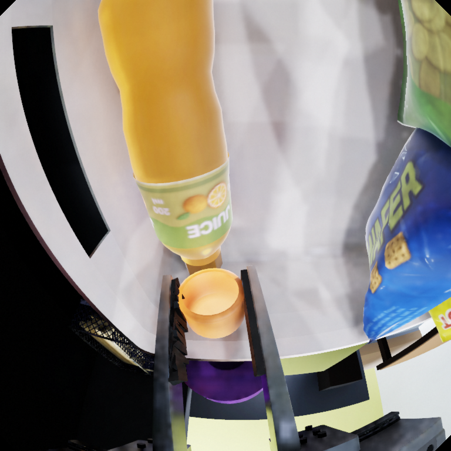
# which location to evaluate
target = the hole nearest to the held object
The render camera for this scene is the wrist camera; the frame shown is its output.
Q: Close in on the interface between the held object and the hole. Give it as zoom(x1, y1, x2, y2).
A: zoom(170, 240, 310, 380)
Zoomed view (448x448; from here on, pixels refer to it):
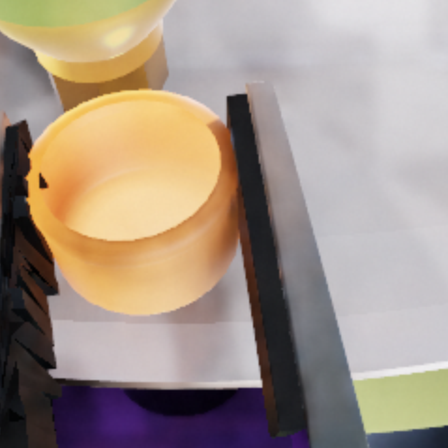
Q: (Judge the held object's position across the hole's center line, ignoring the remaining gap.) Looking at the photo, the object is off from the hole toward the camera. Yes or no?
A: No
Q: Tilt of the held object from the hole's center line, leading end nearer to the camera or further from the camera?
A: nearer
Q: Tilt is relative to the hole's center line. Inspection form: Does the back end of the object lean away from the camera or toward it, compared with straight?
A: The back end leans 7° away from the camera.
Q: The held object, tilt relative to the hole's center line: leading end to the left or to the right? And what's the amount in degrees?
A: 0°
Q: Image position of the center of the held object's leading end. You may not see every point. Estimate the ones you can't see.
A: (147, 238)
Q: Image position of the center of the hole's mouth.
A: (180, 350)
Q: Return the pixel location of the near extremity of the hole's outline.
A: (198, 414)
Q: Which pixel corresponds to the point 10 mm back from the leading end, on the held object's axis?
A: (137, 202)
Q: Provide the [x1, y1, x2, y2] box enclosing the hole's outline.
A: [110, 288, 251, 416]
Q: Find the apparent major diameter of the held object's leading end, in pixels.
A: 183
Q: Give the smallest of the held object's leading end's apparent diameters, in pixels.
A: 147
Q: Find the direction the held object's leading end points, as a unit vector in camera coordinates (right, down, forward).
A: [0.11, 0.84, 0.53]
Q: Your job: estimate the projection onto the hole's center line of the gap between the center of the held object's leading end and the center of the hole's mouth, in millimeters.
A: 53
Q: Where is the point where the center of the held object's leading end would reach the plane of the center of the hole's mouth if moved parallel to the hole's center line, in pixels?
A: (175, 342)
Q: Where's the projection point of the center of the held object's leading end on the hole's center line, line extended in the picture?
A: (154, 249)
